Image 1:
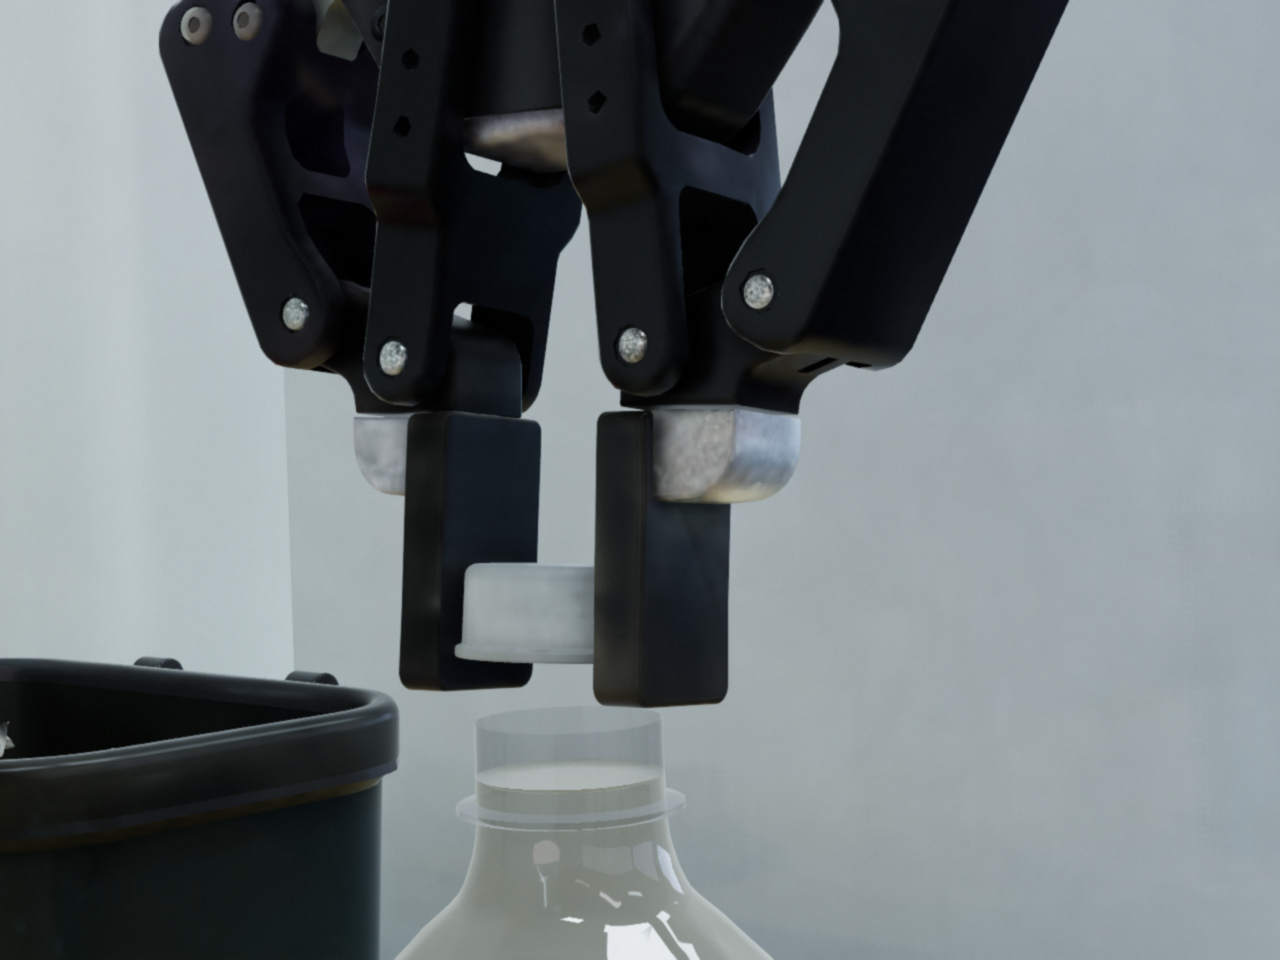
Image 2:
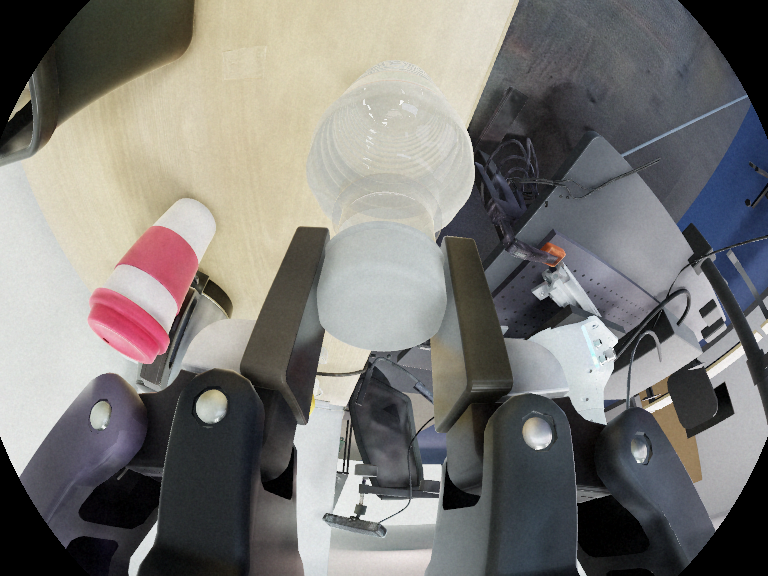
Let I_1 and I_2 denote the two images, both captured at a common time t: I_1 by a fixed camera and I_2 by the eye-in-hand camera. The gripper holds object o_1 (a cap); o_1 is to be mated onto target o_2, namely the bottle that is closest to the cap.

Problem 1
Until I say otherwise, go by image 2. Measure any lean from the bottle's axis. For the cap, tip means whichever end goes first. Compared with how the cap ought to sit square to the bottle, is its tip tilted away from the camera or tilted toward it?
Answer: Away from the camera
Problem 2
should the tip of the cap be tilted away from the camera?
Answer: no
